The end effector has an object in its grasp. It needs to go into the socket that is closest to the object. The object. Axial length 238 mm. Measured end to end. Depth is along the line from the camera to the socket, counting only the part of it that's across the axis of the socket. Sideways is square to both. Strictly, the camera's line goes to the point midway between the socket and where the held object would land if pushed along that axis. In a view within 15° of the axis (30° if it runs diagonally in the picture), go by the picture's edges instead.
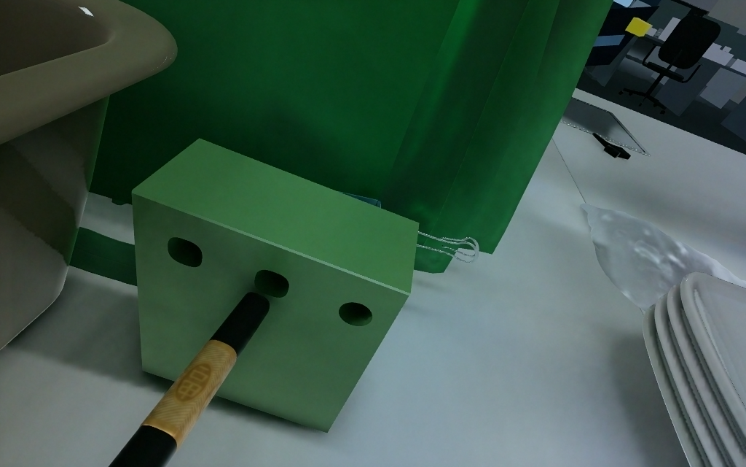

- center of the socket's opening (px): (271, 284)
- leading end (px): (257, 302)
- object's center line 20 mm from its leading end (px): (213, 363)
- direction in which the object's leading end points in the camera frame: [0.19, -0.46, 0.87]
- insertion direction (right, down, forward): [0.16, -0.59, 0.79]
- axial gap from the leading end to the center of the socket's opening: 2 mm
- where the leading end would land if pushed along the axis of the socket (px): (260, 297)
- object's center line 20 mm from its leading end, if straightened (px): (219, 373)
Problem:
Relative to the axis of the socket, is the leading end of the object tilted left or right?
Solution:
right
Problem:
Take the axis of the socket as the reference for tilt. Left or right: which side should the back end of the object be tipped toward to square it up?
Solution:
Right
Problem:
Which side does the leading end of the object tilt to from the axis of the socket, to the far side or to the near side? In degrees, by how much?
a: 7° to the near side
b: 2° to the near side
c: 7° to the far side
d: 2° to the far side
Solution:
c
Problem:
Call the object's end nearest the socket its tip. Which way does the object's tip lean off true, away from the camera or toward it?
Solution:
Away
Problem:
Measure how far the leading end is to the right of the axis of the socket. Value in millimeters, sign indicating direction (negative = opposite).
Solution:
-1
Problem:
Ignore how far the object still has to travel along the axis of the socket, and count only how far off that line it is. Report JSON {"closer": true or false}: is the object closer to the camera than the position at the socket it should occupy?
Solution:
{"closer": false}
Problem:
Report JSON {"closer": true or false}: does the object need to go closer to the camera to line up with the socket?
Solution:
{"closer": true}
